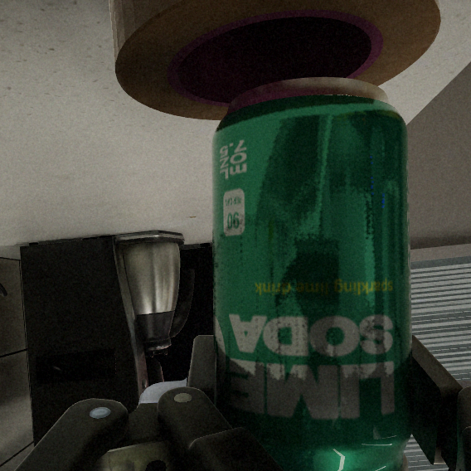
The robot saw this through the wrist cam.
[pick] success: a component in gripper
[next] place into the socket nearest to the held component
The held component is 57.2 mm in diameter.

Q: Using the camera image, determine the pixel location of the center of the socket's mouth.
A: [272, 68]
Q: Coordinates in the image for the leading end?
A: [305, 106]
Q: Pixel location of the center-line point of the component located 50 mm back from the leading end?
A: [308, 272]
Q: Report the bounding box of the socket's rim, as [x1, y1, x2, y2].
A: [177, 17, 371, 103]
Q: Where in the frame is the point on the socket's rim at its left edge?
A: [180, 84]
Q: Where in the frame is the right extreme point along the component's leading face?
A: [387, 100]
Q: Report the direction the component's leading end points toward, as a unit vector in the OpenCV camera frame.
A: [-0.01, -1.00, 0.02]
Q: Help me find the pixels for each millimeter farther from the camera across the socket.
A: 1.3
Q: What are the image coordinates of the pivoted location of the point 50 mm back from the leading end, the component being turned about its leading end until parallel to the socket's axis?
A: [324, 271]
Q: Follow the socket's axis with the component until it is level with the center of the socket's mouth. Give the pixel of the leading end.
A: [301, 62]
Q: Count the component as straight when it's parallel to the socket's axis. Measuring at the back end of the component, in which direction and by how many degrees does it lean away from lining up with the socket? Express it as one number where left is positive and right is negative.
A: +5°
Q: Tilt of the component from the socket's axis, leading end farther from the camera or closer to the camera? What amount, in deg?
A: Closer, 1°
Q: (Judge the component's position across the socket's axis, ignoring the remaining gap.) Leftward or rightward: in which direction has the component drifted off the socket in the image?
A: Rightward
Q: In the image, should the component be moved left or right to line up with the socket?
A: Left
